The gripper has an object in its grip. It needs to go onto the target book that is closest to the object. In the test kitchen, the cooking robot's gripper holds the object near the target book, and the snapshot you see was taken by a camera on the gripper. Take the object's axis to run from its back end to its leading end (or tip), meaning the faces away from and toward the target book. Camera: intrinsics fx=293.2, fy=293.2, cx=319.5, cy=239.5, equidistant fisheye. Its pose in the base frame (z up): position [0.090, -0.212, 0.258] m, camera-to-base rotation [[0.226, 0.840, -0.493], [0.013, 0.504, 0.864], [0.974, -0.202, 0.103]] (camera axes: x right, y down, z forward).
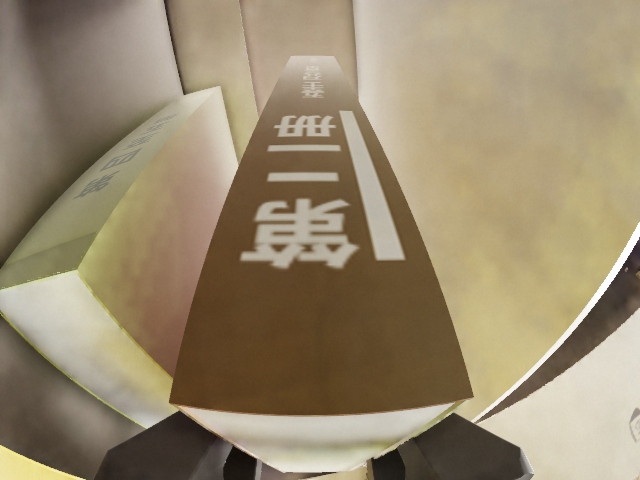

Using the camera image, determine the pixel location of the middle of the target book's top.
(229, 226)
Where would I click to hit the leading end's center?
(280, 219)
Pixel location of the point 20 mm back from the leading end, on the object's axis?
(313, 219)
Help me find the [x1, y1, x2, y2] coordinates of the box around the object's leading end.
[157, 55, 294, 472]
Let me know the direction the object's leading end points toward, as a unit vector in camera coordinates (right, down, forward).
[-1.00, 0.01, -0.03]
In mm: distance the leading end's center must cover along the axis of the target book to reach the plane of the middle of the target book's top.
37 mm
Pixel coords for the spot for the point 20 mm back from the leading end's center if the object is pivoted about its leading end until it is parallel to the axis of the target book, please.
(312, 212)
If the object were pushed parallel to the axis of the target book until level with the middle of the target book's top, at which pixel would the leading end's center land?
(222, 231)
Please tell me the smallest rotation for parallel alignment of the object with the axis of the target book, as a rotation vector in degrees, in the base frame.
[2, -12, 0]
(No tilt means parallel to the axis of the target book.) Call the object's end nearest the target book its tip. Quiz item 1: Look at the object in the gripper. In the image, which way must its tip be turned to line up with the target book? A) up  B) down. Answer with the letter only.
B
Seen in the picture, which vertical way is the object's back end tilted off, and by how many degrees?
Down, 11°
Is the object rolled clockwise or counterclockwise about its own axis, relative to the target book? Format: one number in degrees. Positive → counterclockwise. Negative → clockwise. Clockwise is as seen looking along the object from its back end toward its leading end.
6
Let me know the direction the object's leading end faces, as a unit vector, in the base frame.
[-0.20, -0.04, -0.98]
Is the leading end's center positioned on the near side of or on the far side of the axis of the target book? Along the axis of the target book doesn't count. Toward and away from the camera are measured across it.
Near side
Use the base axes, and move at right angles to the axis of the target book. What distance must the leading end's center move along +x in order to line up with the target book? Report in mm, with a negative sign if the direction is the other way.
-17
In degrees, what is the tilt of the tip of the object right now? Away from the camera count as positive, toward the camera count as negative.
+5°
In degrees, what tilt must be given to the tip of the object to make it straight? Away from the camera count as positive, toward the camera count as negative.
-5°
